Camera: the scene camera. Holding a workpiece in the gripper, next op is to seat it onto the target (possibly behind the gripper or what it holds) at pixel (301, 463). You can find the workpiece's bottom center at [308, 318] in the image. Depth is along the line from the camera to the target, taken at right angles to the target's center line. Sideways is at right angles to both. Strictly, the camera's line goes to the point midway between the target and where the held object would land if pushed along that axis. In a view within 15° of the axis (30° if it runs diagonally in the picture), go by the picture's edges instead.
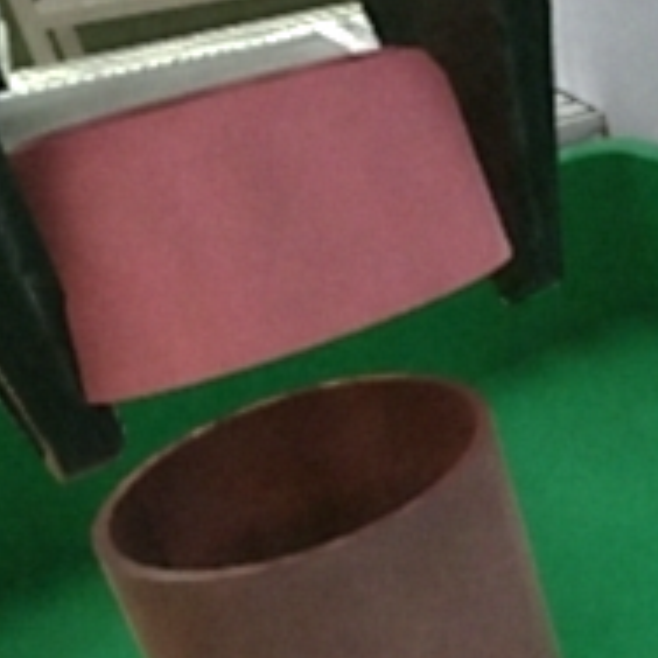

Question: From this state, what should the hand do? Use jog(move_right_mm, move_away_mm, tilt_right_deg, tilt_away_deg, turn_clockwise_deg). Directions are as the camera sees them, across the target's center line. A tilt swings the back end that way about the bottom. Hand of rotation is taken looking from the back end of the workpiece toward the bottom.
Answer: jog(-5.5, -0.6, 3, -14, 0)
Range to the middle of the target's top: 15.6 cm
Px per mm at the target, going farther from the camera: 3.9
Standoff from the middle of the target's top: 16.0 mm
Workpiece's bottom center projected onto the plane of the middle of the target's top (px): [351, 443]
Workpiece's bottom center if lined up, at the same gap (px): [254, 336]
